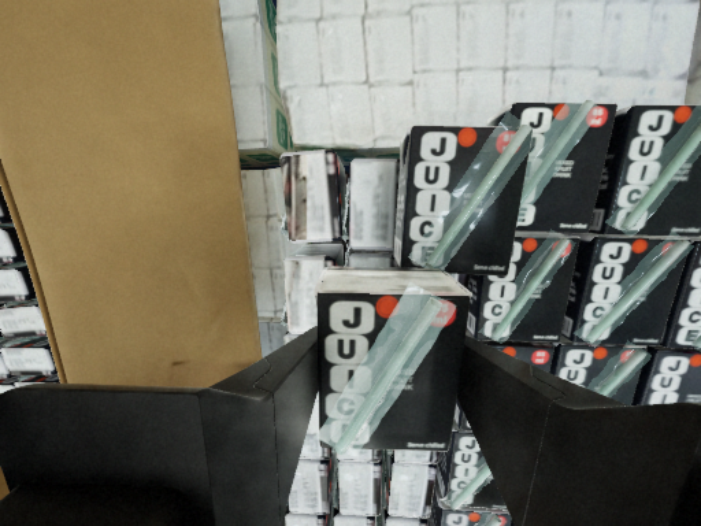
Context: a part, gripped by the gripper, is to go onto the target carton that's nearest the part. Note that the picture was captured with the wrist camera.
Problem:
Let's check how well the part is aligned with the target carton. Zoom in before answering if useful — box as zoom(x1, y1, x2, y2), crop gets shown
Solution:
zoom(270, 190, 520, 440)
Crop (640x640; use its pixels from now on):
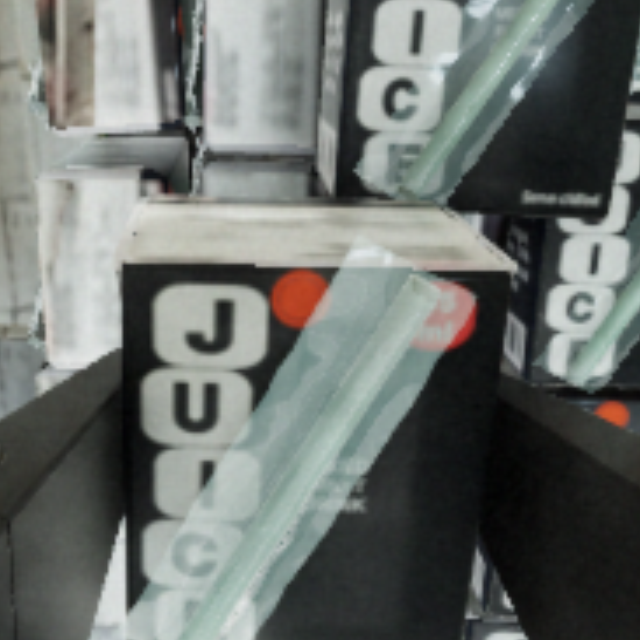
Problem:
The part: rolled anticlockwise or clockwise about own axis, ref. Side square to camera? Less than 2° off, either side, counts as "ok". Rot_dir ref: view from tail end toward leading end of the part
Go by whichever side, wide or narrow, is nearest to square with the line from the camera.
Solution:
clockwise
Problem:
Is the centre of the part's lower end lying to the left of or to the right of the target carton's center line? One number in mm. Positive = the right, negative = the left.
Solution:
1.8
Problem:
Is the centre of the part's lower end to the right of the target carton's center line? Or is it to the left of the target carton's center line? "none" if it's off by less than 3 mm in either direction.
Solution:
none
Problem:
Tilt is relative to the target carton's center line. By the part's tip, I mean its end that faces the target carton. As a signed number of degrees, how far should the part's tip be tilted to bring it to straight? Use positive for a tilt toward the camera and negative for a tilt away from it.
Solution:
-2°
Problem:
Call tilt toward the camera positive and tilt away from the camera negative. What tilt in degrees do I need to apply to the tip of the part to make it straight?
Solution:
-2°
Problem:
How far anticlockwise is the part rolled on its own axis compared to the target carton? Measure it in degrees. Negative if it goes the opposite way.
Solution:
1
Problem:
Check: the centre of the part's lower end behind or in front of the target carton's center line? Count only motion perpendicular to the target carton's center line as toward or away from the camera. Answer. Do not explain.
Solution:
behind
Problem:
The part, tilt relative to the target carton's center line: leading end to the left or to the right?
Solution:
left
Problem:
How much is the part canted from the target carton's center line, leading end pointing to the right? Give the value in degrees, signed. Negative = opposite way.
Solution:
-2
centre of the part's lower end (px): (281, 360)
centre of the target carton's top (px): (263, 269)
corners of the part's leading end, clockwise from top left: (148, 191), (432, 196), (400, 509), (149, 503)
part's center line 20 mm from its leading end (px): (294, 428)
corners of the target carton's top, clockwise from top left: (199, 160), (339, 166), (323, 372), (192, 364)
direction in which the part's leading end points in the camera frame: [0.02, -0.25, 0.97]
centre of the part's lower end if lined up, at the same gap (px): (270, 345)
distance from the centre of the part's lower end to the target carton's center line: 3.5 mm
